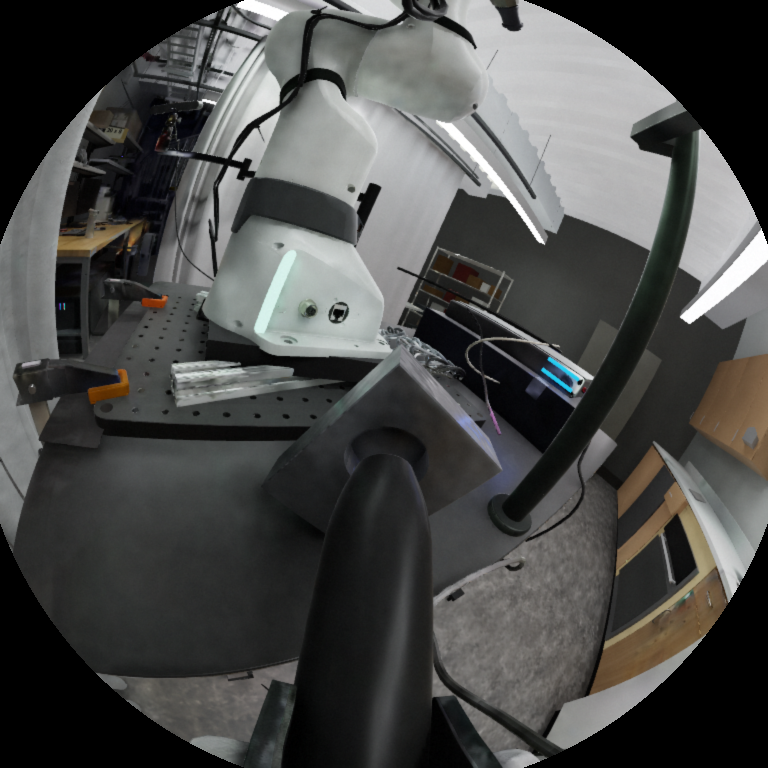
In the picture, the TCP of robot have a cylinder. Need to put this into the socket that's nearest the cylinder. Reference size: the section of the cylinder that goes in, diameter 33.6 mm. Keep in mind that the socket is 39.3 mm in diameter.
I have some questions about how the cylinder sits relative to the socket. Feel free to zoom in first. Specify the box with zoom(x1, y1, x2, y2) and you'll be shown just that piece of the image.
zoom(250, 360, 640, 750)
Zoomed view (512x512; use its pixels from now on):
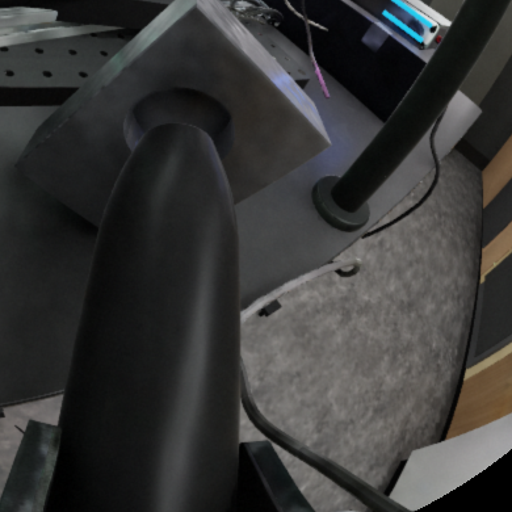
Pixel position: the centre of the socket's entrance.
x=178, y=134
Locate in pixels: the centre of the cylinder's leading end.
x=177, y=144
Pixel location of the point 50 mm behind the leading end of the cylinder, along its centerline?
x=163, y=286
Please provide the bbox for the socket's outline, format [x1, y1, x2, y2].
[123, 87, 235, 174]
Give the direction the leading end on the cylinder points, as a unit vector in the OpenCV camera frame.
[0.08, -0.54, 0.84]
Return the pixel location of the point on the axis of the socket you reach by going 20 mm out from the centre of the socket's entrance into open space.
x=174, y=174
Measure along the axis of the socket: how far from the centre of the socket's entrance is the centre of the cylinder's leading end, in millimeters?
5.1 mm
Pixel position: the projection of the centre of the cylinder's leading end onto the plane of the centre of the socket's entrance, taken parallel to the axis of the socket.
x=178, y=135
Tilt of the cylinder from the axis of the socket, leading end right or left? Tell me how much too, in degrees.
left, 1 degree
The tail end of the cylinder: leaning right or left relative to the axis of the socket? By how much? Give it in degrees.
right, 1 degree
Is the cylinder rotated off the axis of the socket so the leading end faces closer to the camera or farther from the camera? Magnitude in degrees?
closer, 10 degrees
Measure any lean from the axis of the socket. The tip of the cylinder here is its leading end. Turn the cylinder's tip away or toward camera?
away
